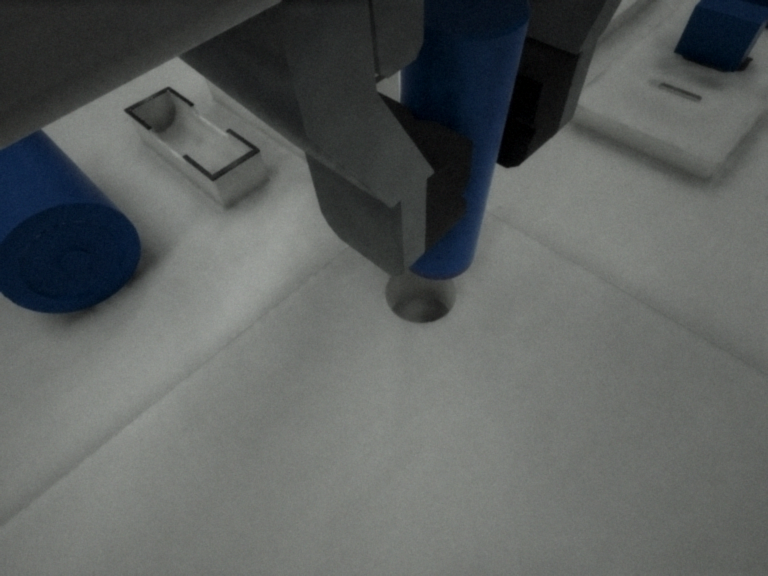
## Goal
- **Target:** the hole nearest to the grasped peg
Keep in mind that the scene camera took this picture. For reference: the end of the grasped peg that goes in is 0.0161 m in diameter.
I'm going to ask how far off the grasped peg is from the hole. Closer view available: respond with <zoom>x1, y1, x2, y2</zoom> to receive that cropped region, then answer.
<zoom>250, 0, 680, 430</zoom>
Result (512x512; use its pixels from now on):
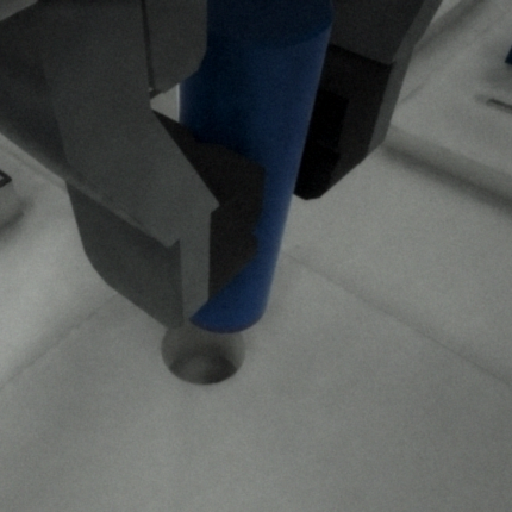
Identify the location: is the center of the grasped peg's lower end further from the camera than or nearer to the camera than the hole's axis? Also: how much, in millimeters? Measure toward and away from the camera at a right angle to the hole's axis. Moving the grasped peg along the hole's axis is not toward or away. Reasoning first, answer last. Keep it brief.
Lower end at (222, 298), hole at (203, 347)
Gap along the axis ≈ 14.8 mm
Pushed straight in, it lands at (219, 344)
Its miss has a component of 3.6 px further from the camera
Scale that way ≈ 4.12 px/mm
Offset = 3.6 / 4.12 = 0.9 mm
So: further, 0.9 mm
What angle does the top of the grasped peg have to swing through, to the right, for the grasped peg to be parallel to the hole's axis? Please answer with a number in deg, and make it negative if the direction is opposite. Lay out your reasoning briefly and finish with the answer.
Lower end at (222, 298)
30 mm back along its center line: (239, 161)
If it were straight, that would be at (231, 156)
The difference has a component of 8.1 px to the right
At about 7.52 px/mm, that's 8.1 / 7.52 = 1.1 mm
Its top leans asin(1.1 / 30) = 2° that way, so its lower end points to the left
So: -2
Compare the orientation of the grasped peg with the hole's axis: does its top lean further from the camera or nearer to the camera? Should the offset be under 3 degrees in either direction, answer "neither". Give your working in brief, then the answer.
Lower end at (222, 298)
30 mm back along its center line: (239, 161)
If it were straight, that would be at (231, 156)
The difference has a component of 4.1 px nearer to the camera
At about 4.75 px/mm, that's 4.1 / 4.75 = 0.9 mm
Its top leans asin(0.9 / 30) = 2° that way, so its lower end points further from the camera
So: neither
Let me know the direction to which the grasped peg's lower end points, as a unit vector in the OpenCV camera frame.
[0.02, 0.54, 0.84]
